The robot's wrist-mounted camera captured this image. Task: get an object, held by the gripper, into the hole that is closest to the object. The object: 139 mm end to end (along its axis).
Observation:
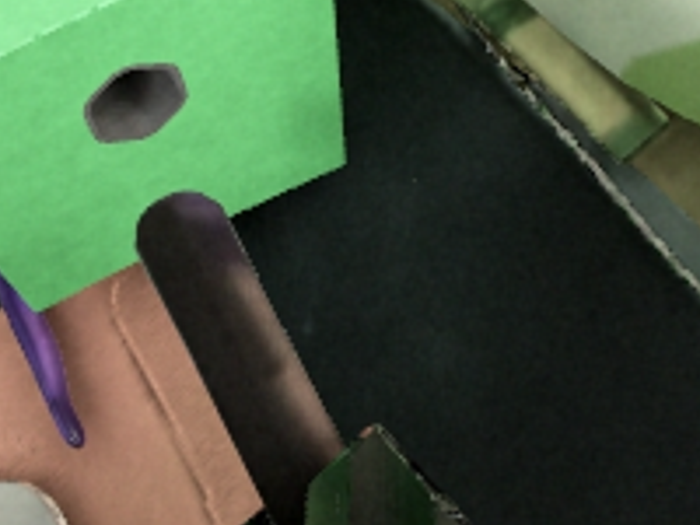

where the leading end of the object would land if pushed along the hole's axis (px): x=119, y=112
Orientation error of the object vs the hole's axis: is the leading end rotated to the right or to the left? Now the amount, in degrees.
0°
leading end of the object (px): x=172, y=216
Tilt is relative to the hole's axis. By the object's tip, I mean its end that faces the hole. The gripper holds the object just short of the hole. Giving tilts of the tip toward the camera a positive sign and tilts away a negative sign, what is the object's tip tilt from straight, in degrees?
-6°
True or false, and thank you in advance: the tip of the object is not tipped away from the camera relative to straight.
False
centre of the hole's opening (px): x=136, y=104
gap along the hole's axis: 30 mm
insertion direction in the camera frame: [-0.44, -0.85, 0.30]
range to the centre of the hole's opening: 18.7 cm
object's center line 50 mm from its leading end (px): x=278, y=426
